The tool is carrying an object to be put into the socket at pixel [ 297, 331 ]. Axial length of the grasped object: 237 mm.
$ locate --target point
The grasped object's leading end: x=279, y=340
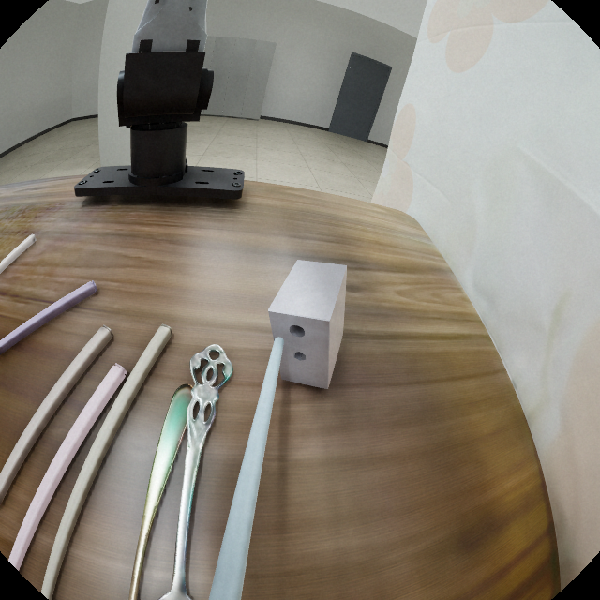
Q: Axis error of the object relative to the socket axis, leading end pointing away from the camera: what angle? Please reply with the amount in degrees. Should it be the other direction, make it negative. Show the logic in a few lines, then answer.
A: If it were straight, the object would be seen about 53° from end-on
It's seen about 34° from end-on
Its tail end leans 53 - 34 = 19° nearer to the camera, so its leading end points further from the camera
So: +19
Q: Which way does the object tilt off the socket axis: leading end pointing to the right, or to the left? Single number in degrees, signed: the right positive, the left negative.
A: -8
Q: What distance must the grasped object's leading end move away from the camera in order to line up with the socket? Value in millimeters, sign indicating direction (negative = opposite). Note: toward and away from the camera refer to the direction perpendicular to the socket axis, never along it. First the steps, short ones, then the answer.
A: Leading end at x=279, y=340, socket at x=297, y=331
Gap along the axis ≈ 4.6 mm
Pushed straight in, it lands at x=283, y=332
Its miss has a component of 6.9 px further from the camera
Scale that way ≈ 1.43 px/mm
Offset = 6.9 / 1.43 = 4.8 mm
So: -4.8
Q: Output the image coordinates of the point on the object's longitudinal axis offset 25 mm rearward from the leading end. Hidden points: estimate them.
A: x=271, y=377
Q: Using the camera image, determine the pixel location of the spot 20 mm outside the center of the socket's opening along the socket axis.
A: x=281, y=367
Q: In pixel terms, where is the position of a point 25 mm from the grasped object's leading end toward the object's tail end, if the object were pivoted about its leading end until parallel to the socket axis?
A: x=257, y=386
